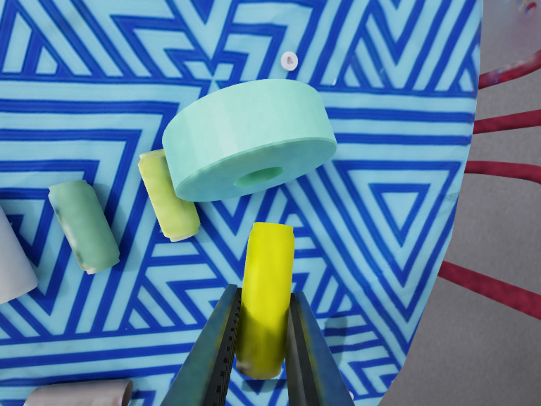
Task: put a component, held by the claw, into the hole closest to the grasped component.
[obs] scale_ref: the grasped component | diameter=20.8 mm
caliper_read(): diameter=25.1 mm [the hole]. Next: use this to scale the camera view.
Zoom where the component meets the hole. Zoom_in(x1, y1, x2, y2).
zoom_in(120, 110, 390, 380)
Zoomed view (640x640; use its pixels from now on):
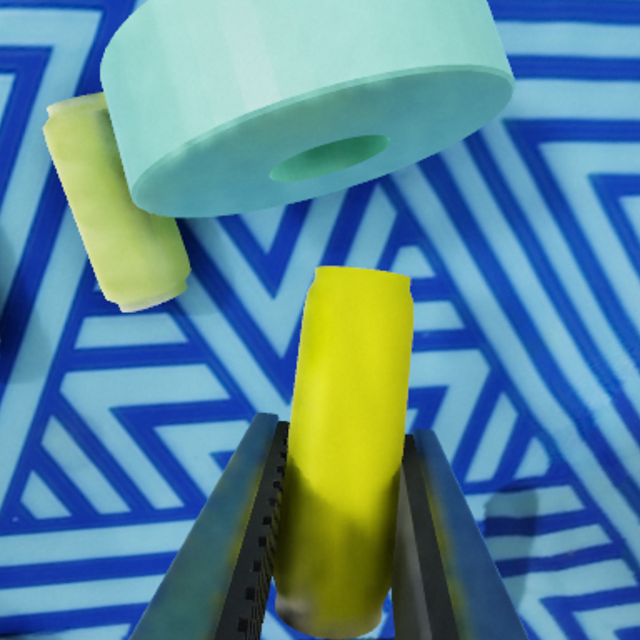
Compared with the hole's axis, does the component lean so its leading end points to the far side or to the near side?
far side
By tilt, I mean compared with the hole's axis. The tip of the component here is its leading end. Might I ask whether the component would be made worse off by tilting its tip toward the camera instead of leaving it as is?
No
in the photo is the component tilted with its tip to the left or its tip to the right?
right
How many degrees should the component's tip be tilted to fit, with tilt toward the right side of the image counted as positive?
-23°
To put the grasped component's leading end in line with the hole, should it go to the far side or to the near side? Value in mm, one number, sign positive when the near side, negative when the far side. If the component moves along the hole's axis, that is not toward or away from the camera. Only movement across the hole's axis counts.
-1.9
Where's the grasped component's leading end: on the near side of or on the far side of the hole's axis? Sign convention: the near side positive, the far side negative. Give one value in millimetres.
1.9
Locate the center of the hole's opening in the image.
(330, 159)
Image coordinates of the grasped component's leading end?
(363, 273)
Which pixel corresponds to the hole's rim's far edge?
(334, 172)
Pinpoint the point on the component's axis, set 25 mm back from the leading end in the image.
(348, 410)
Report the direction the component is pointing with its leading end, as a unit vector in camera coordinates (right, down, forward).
[0.11, -0.98, 0.19]
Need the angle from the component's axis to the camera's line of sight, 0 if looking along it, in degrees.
84°
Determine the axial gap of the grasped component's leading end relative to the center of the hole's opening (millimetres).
23.5 mm
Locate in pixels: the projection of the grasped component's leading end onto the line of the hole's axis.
(365, 273)
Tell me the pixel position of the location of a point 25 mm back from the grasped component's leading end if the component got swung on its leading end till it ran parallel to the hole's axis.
(402, 402)
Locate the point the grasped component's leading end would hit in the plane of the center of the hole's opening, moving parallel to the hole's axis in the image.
(327, 158)
